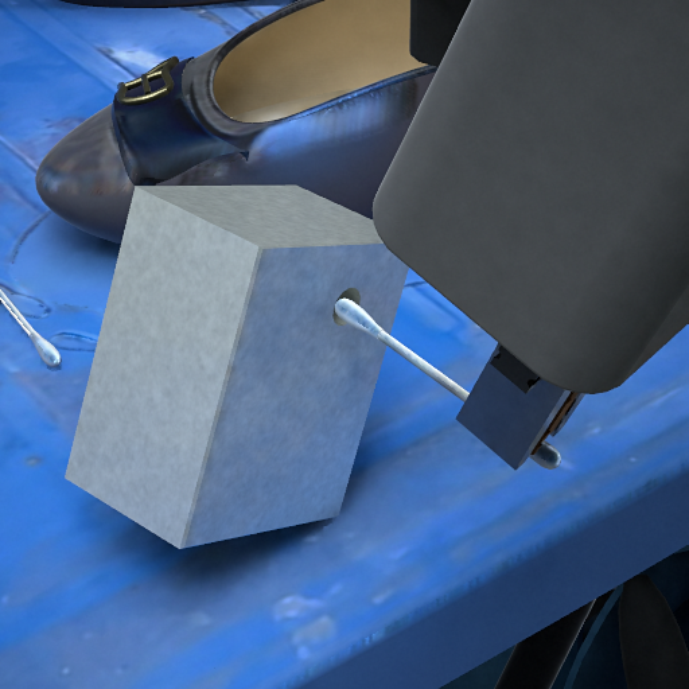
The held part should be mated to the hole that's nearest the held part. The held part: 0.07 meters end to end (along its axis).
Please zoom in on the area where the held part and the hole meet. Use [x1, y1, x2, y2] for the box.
[240, 230, 470, 460]
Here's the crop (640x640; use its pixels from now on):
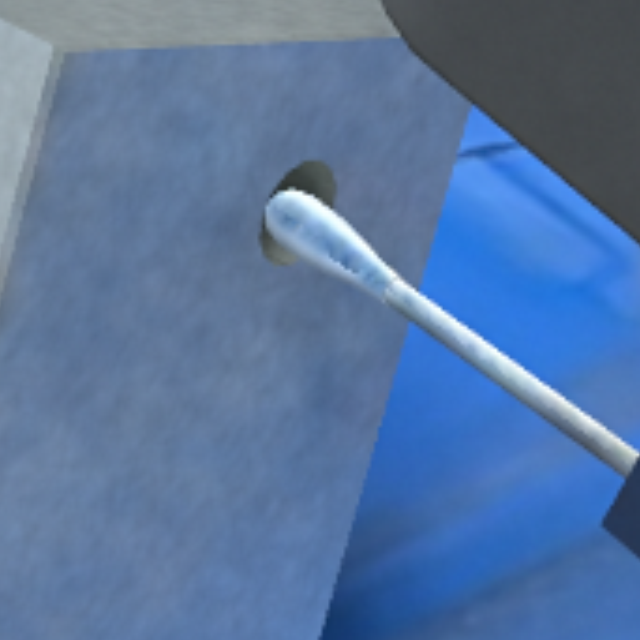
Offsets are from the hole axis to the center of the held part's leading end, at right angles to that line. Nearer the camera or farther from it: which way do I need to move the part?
Farther from it.
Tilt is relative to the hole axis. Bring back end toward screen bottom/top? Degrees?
Toward screen top, 7°
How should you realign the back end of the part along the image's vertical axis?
Tilt it up
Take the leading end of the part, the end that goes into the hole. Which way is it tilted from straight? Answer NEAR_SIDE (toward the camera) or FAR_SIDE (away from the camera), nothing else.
FAR_SIDE
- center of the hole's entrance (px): [298, 213]
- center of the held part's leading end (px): [275, 205]
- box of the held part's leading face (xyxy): [254, 182, 295, 228]
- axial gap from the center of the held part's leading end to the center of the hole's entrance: 4 mm
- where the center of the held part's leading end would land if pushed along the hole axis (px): [236, 186]
